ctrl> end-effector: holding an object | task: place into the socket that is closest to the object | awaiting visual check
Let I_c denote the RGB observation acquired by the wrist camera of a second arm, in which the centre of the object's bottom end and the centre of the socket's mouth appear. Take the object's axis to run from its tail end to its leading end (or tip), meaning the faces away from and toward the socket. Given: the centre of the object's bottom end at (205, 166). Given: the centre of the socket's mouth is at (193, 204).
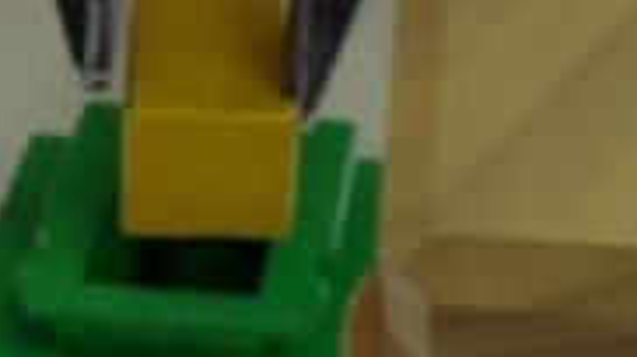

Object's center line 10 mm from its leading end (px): (209, 81)
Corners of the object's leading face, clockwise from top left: (128, 97), (279, 103), (290, 243), (121, 239)
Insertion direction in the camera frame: [-0.04, 0.79, 0.61]
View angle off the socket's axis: 52.5°
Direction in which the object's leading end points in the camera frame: [-0.12, 0.82, 0.55]
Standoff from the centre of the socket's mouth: 3.8 mm
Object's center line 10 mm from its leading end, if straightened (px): (201, 84)
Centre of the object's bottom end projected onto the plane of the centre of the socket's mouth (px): (206, 196)
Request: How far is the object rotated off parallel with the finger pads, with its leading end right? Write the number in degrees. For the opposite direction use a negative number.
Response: -0.1
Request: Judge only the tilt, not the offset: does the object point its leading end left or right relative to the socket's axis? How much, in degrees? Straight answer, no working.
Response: 4.7° left
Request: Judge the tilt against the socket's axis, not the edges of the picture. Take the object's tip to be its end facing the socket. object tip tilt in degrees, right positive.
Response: -4.7
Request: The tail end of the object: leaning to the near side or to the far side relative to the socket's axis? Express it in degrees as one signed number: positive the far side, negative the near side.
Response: 3.1
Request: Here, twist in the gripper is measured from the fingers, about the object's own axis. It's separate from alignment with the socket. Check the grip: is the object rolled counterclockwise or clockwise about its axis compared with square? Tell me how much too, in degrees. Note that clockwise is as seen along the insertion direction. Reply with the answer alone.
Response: 7.8° counterclockwise
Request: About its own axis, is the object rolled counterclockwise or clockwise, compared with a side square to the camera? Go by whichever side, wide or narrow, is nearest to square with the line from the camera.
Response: Counterclockwise
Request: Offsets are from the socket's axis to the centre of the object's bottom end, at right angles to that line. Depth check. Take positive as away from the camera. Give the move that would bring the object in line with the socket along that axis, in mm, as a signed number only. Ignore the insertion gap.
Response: -1.2
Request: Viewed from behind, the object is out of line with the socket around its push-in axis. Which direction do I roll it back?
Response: Clockwise
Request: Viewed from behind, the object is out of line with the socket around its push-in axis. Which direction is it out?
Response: Counterclockwise
